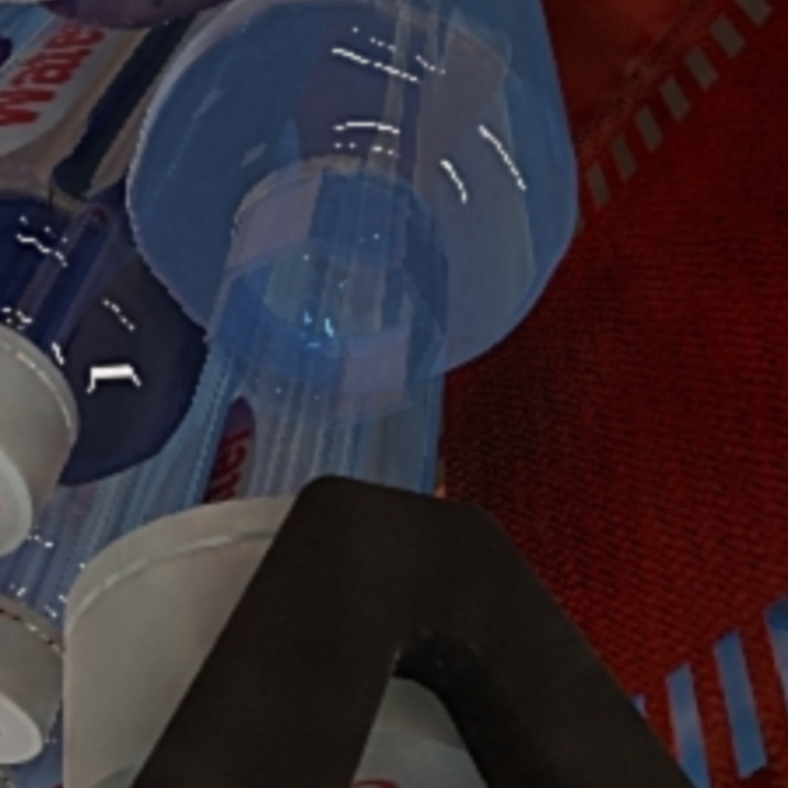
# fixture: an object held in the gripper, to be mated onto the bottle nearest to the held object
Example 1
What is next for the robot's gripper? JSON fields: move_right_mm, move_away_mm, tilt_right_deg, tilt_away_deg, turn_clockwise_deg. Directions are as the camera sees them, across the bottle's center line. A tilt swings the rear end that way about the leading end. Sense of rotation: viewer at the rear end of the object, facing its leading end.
{"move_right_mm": 0.4, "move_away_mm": -0.6, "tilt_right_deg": -15, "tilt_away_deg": -3, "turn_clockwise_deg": 0}
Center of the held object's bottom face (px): [260, 613]
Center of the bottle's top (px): [321, 340]
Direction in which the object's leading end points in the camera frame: [-0.07, -0.61, 0.79]
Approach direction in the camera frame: [0.18, -0.54, 0.82]
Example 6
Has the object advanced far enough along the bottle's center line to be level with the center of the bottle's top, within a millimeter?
No
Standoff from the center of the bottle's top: 37.4 mm
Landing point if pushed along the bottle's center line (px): [316, 343]
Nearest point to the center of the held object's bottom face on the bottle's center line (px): [265, 610]
